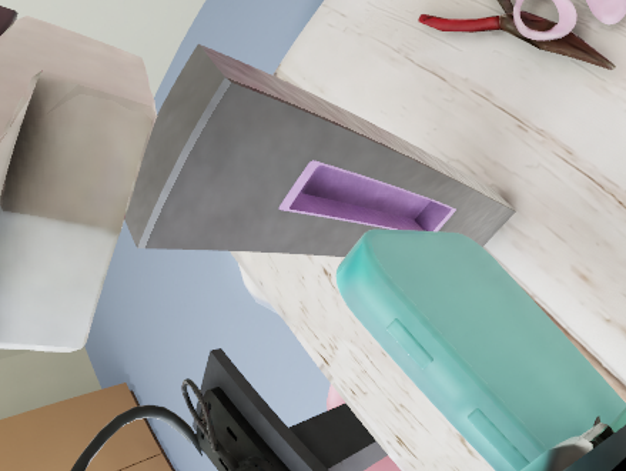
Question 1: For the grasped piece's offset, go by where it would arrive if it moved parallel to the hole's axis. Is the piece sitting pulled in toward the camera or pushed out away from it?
Pulled in toward the camera, 25 mm.
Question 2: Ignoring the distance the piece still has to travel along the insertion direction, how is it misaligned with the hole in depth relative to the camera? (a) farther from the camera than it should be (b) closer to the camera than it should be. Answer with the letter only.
b
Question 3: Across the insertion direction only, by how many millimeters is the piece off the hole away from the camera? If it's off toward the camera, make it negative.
-25 mm
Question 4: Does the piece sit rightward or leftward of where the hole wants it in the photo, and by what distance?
Leftward, 2 mm
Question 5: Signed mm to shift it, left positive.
-2 mm
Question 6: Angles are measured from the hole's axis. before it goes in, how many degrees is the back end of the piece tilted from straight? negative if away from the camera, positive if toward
-7°
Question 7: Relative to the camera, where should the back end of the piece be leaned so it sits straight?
Toward the camera
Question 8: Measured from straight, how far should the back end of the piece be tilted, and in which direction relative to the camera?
7°, toward the camera
